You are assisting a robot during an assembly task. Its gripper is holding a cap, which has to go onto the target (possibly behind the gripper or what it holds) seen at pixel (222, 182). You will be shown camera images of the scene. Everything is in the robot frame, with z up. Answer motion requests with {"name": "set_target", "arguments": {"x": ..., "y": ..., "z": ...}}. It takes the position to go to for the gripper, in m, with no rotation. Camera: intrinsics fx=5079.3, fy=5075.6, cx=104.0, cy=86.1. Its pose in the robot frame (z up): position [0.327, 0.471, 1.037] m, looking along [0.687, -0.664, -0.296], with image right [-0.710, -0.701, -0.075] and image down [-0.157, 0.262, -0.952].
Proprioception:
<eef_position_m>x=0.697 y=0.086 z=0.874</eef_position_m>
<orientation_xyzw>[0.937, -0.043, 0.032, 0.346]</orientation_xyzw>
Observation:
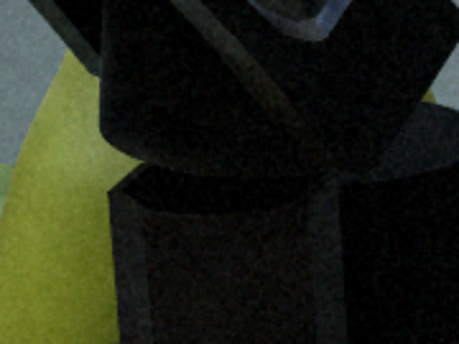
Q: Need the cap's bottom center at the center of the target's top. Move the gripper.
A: {"name": "set_target", "arguments": {"x": 0.701, "y": 0.085, "z": 0.867}}
